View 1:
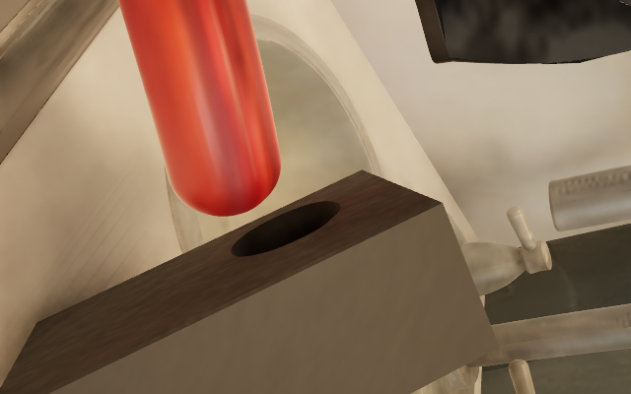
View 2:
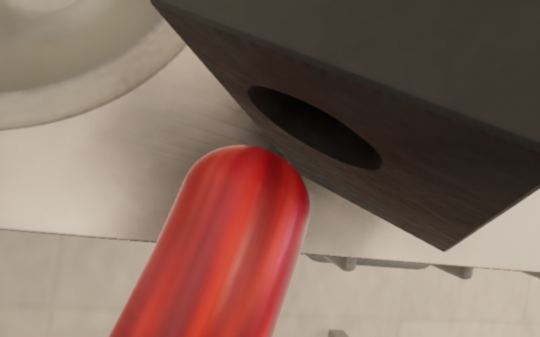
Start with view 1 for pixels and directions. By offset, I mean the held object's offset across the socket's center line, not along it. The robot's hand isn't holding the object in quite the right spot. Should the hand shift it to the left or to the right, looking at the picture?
It should shift it to the right.
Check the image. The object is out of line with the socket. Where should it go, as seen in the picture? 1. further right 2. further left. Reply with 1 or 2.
1
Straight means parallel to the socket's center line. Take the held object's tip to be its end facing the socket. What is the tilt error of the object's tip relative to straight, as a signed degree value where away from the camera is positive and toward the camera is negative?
+6°
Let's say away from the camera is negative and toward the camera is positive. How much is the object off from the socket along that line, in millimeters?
-6.9 mm
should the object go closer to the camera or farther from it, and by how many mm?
closer to the camera, 6.9 mm
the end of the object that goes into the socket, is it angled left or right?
left
